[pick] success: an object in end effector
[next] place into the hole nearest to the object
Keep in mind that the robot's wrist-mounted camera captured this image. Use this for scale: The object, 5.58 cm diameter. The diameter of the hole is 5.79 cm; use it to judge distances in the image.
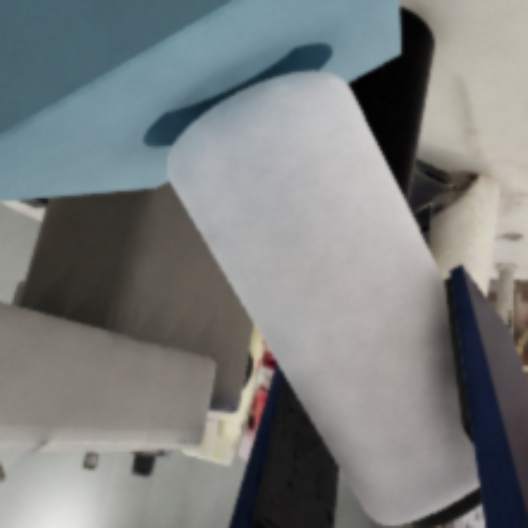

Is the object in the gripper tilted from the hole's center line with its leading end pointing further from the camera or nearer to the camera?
further
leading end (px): [256, 125]
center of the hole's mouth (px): [241, 98]
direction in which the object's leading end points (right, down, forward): [-0.48, -0.87, 0.13]
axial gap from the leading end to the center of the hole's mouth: 8.4 mm
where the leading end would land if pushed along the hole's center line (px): [241, 98]
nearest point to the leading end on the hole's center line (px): [255, 125]
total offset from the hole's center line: 0.3 mm
